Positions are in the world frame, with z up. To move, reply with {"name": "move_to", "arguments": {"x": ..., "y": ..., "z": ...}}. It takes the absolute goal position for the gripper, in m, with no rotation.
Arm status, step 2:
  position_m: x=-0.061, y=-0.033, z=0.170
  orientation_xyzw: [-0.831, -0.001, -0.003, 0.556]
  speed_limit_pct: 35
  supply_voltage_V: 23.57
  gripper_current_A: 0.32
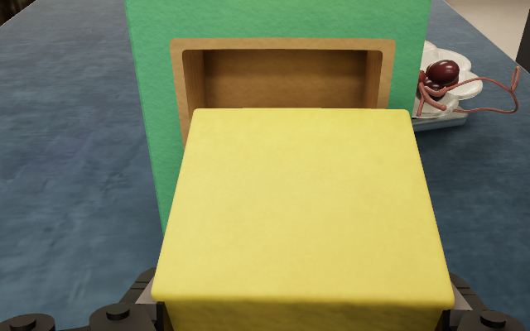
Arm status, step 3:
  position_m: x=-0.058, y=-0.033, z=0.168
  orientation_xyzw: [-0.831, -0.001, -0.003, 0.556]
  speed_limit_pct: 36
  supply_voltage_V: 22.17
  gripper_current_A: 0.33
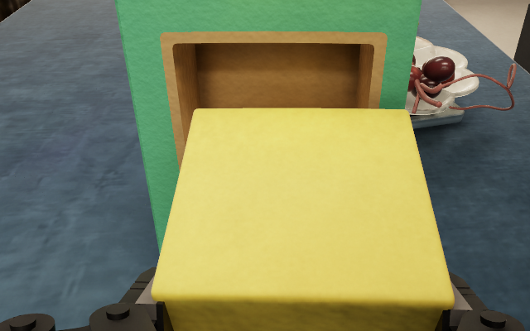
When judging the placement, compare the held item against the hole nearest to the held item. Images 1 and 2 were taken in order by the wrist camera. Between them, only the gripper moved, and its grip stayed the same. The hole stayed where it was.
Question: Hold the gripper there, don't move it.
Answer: {"name": "move_to", "arguments": {"x": -0.058, "y": -0.033, "z": 0.168}}

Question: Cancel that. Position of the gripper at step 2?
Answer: x=-0.061, y=-0.033, z=0.170
